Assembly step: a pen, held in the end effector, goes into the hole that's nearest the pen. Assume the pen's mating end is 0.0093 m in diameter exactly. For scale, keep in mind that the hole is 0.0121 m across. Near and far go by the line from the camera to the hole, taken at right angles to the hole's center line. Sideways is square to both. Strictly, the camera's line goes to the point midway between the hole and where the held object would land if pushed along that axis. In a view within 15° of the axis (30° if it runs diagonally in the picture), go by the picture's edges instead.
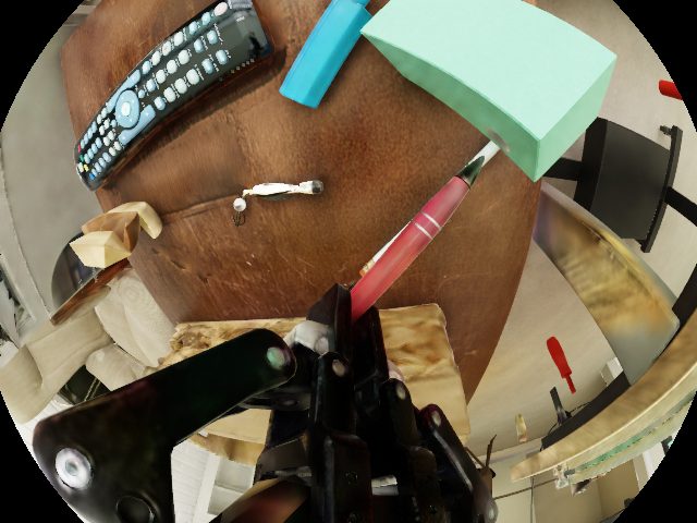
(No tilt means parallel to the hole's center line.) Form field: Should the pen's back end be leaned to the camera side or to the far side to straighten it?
The back end should be leaned 17.6° to the far side.

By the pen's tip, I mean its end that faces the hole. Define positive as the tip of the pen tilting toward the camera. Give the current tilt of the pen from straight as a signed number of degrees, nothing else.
-17.6

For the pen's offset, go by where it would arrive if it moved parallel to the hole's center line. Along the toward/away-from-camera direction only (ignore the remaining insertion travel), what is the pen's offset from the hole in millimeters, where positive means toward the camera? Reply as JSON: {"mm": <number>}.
{"mm": -4.6}

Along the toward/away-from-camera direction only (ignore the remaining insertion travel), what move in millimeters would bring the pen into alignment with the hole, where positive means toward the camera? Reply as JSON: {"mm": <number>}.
{"mm": 4.6}

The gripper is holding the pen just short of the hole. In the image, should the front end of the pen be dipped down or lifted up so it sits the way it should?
down
